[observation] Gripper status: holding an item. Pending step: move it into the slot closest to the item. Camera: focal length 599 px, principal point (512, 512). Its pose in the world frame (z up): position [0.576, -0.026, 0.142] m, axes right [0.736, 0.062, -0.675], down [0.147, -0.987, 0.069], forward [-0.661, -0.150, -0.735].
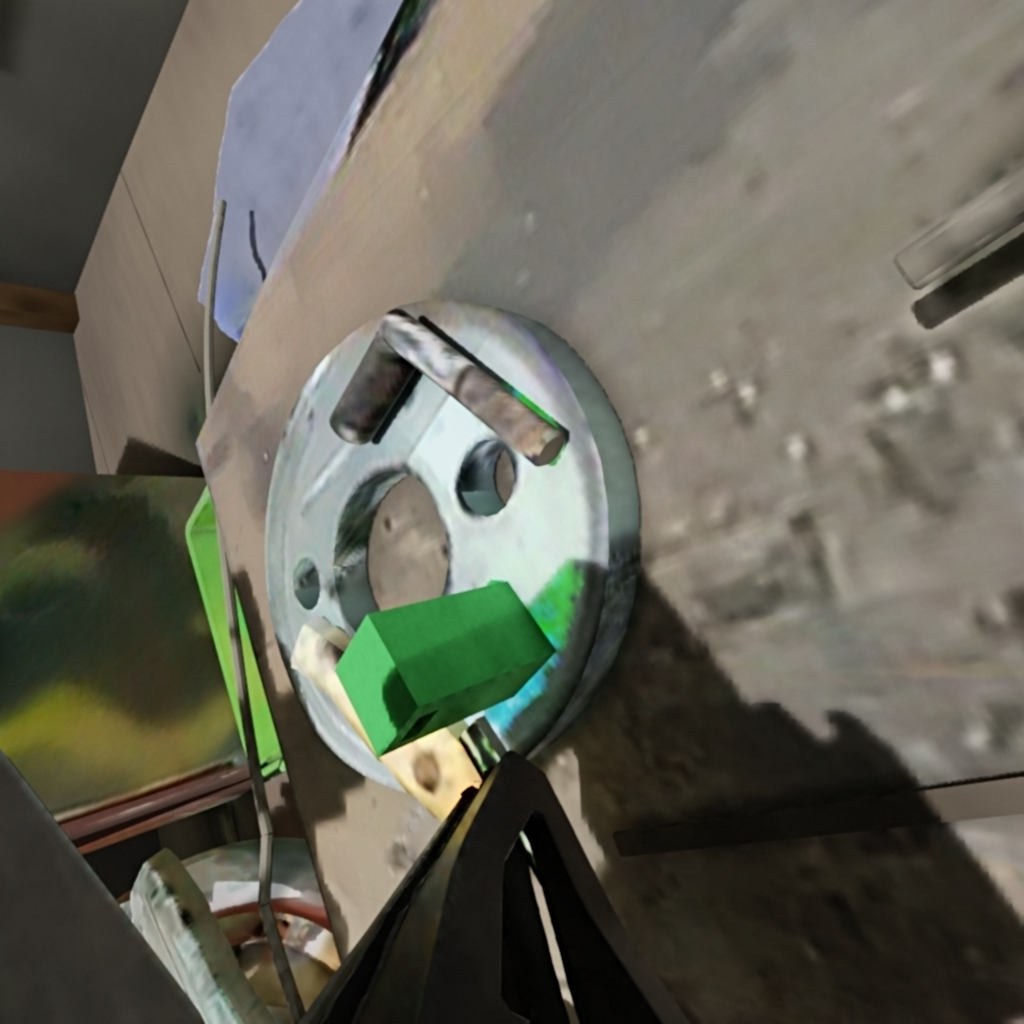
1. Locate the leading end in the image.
(471, 726)
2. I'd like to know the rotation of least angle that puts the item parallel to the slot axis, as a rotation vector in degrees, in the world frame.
[0, 0, 0]
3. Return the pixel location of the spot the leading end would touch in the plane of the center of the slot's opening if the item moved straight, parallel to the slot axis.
(462, 711)
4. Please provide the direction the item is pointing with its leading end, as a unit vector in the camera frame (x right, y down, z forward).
[-0.55, -0.72, 0.43]
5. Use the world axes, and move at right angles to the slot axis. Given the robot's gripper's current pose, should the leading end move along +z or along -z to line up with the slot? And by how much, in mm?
15.2 mm +z
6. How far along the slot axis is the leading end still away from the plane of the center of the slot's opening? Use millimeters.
4.5 mm
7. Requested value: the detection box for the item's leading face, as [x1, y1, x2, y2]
[457, 714, 485, 738]
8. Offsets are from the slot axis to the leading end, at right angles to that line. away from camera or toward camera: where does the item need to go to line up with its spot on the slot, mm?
toward camera, 11.1 mm
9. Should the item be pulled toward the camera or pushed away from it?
pulled
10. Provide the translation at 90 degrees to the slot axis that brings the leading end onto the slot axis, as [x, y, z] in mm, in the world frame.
[1.4, 1.8, 15.2]
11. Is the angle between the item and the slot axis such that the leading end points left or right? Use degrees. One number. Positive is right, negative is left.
0
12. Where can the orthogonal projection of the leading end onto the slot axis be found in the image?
(428, 743)
